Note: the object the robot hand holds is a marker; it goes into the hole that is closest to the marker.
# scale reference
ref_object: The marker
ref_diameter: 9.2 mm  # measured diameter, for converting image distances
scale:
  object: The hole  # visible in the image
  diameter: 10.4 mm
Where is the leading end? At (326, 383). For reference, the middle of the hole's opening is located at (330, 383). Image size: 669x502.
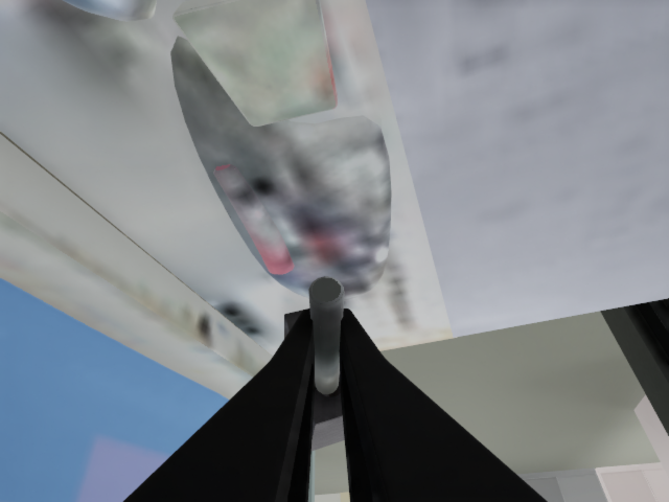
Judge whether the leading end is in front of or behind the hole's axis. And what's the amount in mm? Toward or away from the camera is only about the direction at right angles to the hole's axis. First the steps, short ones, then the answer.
Leading end at (326, 383), hole at (330, 383)
Gap along the axis ≈ 0.6 mm
Pushed straight in, it lands at (326, 383)
Its miss has a component of 1.3 px toward the viewer
Scale that way ≈ 2.55 px/mm
Offset = 1.3 / 2.55 = 0.5 mm
Answer: 0.5 mm in front

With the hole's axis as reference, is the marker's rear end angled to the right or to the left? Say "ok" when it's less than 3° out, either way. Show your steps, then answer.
Leading end at (326, 383)
50 mm back along its center line: (326, 319)
If it were straight, that would be at (342, 318)
The difference has a component of 14.8 px to the left
At about 3.52 px/mm, that's 14.8 / 3.52 = 4.2 mm
Its rear end leans asin(4.2 / 50) = 5° that way, so its leading end points to the right
Answer: Left

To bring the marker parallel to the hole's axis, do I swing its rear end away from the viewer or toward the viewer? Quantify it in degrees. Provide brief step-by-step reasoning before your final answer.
If it were straight, the marker would be seen about 21° from end-on
It's seen about 20° from end-on
Its rear end leans 21 - 20 = 1° toward the viewer, so its leading end points away from the viewer
Answer: 1° away

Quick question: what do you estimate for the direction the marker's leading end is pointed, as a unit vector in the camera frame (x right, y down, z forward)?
[-0.01, 0.64, 0.77]
